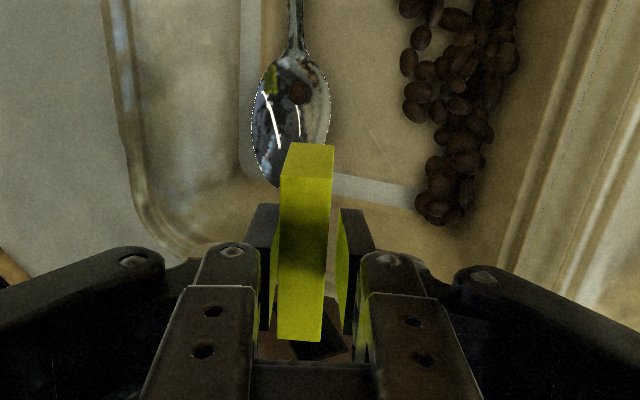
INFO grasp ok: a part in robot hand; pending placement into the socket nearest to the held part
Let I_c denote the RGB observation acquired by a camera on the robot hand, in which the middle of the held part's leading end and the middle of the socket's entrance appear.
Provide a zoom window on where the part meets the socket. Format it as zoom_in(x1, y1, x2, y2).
zoom_in(90, 10, 480, 400)
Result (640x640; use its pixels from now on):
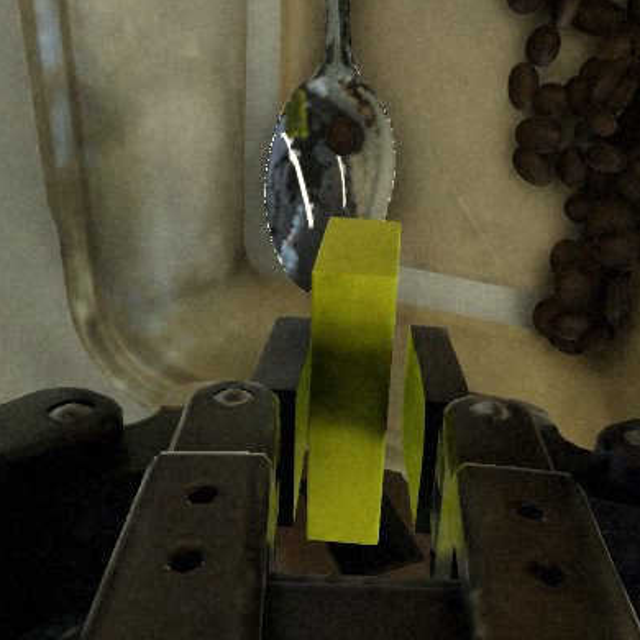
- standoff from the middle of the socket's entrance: 20 mm
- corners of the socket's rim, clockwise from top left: [300, 484], [366, 469], [421, 556], [346, 578]
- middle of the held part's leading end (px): [347, 496]
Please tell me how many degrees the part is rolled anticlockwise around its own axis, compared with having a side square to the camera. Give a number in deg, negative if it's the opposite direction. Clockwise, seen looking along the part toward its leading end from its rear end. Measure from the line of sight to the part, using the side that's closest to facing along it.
-2.8
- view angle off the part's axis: 49.5°
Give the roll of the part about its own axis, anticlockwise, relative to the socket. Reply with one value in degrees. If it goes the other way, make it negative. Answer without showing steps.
-25.9
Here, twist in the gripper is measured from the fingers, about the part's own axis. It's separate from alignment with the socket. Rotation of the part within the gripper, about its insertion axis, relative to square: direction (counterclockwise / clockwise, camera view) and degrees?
clockwise, 3.3°
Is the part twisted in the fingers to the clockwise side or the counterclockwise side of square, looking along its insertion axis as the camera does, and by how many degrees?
the clockwise side, 3.3 degrees
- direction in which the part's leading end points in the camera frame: [-0.06, 0.90, 0.44]
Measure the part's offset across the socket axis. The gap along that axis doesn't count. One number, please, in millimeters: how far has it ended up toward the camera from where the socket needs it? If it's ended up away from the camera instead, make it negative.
+15 mm
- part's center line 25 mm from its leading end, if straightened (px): [352, 400]
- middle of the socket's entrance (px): [357, 518]
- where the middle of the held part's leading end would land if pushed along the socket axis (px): [344, 563]
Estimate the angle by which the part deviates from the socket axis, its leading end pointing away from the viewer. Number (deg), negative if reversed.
-1.1
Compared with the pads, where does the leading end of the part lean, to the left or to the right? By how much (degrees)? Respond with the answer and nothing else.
0.3° right
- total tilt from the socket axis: 1.1°
